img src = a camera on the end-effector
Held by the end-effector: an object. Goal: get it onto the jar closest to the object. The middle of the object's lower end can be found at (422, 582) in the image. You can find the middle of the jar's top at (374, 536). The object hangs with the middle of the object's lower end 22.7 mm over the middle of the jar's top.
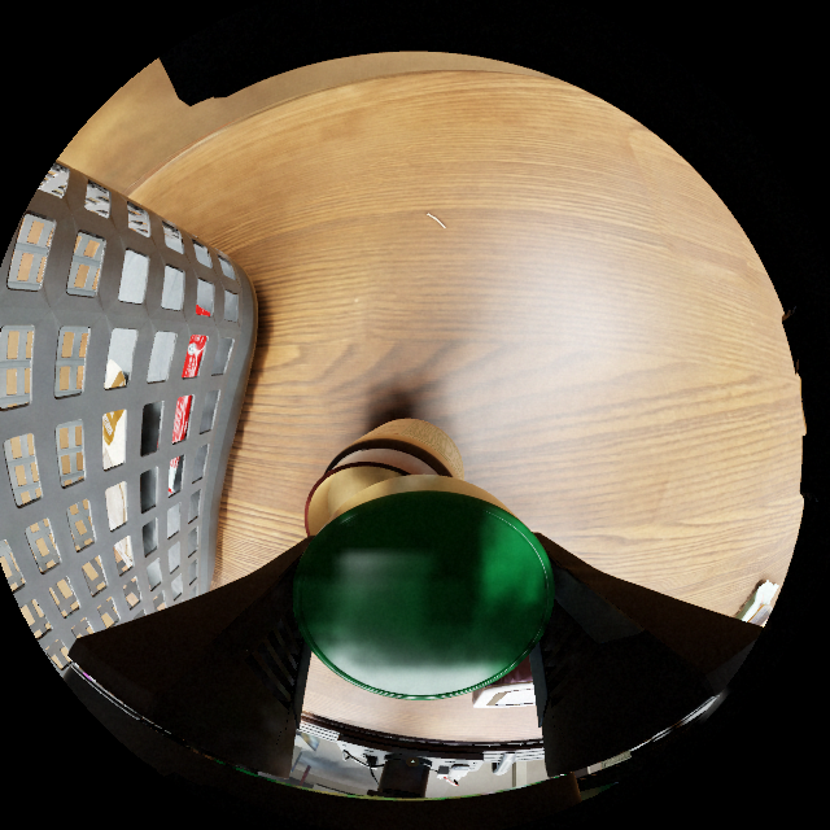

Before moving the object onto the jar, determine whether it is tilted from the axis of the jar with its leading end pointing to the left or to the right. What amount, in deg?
left, 5.4°

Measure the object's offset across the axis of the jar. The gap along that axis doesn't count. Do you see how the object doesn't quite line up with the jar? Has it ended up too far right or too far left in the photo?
It's ended up too far right.

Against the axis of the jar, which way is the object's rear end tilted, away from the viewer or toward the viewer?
toward

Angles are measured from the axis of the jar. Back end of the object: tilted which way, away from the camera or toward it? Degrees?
Toward the camera, 12.9°

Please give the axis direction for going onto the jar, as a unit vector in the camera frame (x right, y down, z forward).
[0.16, -0.14, 0.98]

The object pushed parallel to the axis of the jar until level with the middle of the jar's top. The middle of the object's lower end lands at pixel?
(431, 543)
